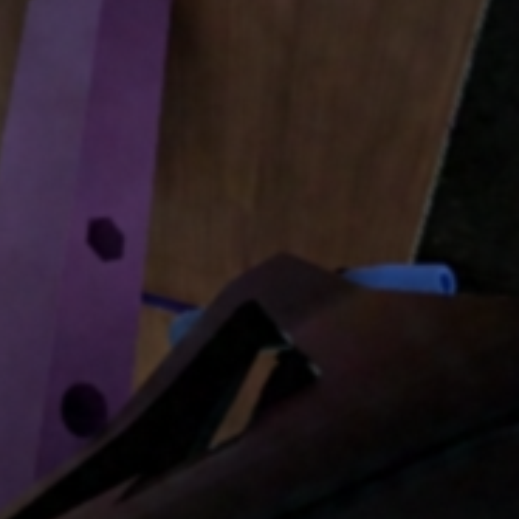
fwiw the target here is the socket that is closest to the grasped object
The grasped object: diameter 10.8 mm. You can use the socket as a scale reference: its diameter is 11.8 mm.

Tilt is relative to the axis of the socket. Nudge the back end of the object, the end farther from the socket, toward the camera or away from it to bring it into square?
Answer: Away from it
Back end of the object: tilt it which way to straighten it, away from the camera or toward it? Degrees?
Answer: Away from the camera, 6°
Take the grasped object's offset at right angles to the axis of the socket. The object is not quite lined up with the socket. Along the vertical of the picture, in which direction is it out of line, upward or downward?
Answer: Upward
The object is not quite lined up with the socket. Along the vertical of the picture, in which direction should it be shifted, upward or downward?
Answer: Downward
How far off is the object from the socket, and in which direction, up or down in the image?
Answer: 8.5 mm up
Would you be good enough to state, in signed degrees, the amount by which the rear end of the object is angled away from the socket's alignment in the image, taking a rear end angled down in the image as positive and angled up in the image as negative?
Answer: +3°
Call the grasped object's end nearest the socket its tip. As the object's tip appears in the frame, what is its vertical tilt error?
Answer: Tip tilted up
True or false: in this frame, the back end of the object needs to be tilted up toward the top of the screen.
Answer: True
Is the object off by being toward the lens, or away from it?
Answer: Away from the lens, 3.8 mm.
